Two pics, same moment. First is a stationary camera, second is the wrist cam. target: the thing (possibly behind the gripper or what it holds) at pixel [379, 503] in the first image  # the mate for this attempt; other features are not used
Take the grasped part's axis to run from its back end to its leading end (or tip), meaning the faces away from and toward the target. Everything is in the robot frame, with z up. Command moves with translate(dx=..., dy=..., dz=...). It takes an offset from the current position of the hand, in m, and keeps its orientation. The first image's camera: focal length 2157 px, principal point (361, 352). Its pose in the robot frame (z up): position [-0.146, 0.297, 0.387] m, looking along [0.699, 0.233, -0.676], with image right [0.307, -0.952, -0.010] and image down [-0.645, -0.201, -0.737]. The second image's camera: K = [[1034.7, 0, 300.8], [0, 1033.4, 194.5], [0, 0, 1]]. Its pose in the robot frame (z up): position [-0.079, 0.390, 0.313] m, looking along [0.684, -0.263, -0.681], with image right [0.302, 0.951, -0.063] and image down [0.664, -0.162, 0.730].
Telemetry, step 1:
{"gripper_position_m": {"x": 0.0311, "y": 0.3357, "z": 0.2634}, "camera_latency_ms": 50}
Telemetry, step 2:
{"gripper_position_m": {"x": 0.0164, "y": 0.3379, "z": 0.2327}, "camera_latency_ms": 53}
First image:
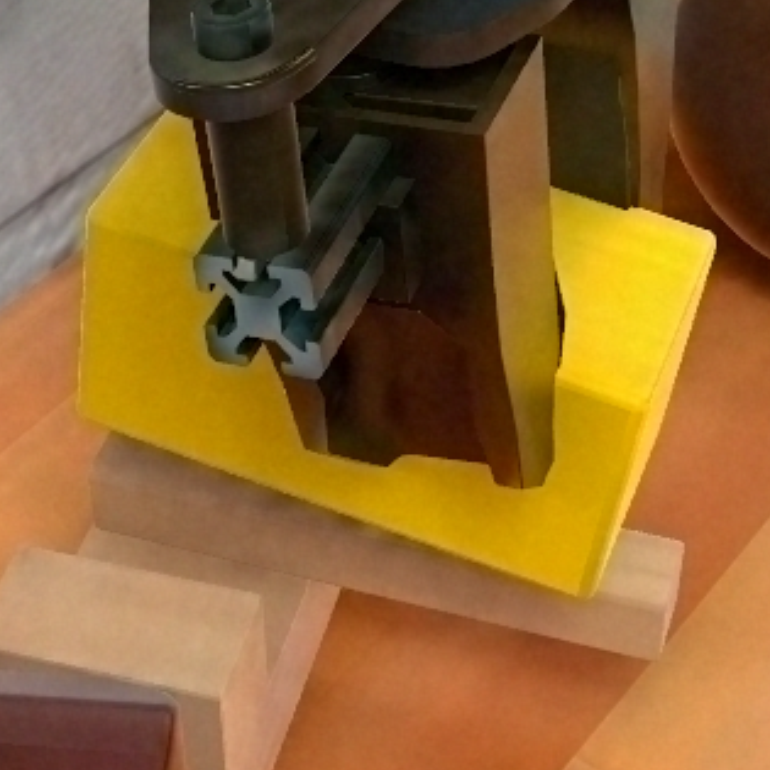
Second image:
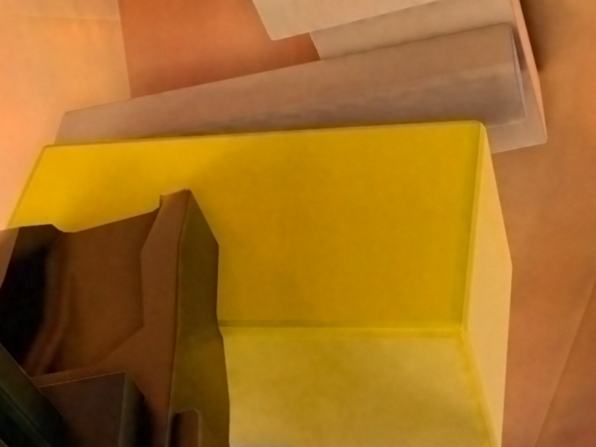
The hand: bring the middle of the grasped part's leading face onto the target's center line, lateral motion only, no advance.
translate(dx=-0.0003, dy=-0.0008, dz=0.0000)

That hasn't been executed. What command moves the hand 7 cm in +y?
translate(dx=0.0000, dy=0.0700, dz=0.0000)
